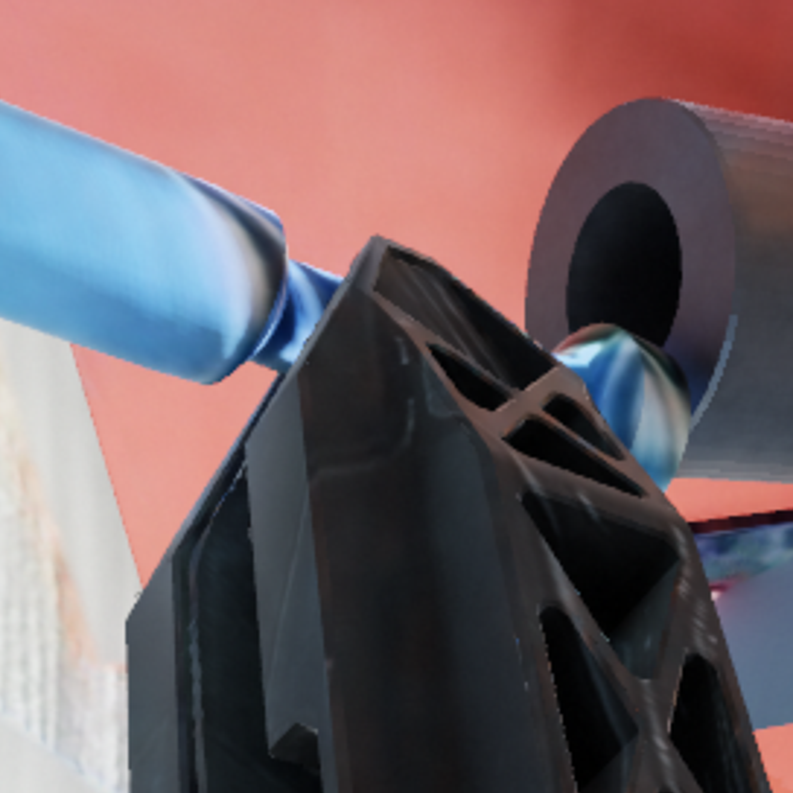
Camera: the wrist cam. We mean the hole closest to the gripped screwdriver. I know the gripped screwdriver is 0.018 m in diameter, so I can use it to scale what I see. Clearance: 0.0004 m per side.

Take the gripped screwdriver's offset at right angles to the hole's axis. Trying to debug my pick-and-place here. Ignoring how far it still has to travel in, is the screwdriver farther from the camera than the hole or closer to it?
Closer
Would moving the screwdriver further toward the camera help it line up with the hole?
No
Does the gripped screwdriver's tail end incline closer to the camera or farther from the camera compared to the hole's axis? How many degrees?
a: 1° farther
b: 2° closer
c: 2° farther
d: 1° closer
b
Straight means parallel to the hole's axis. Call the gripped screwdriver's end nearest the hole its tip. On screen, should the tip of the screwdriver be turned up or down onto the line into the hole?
up
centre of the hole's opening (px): [621, 284]
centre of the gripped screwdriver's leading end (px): [623, 441]
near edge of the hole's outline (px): [681, 286]
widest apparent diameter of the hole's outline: 207 px
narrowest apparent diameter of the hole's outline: 113 px
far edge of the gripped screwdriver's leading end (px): [567, 431]
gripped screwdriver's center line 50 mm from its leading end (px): [97, 236]
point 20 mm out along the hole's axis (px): [426, 259]
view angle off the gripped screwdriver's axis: 54°
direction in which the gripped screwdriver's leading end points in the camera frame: [0.74, 0.33, 0.58]
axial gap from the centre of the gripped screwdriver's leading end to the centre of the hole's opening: 3 mm
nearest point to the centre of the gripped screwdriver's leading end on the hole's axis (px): [598, 281]
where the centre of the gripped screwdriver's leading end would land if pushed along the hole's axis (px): [647, 442]
